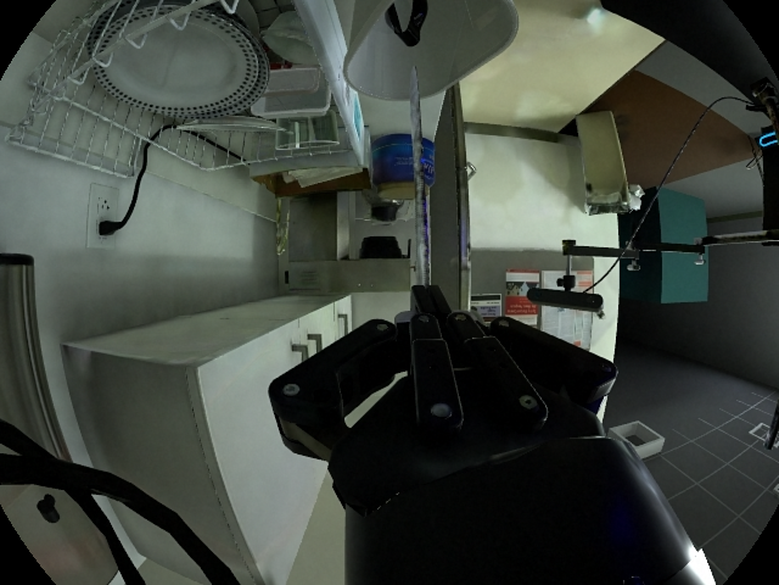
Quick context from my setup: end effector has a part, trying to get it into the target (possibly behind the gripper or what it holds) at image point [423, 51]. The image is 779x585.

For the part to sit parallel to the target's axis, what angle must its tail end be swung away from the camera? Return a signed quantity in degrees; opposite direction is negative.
13

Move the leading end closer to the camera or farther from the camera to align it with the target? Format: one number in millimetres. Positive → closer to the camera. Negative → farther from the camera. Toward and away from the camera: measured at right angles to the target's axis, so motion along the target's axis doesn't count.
20

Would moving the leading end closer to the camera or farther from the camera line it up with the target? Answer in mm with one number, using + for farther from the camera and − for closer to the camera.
-20
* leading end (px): [413, 67]
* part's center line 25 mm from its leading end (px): [414, 86]
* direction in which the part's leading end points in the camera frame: [0.00, -0.99, 0.16]
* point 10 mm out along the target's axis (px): [423, 60]
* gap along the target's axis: 1 mm
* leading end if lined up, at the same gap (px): [423, 52]
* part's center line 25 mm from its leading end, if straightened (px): [414, 90]
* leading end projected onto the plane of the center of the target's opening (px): [413, 66]
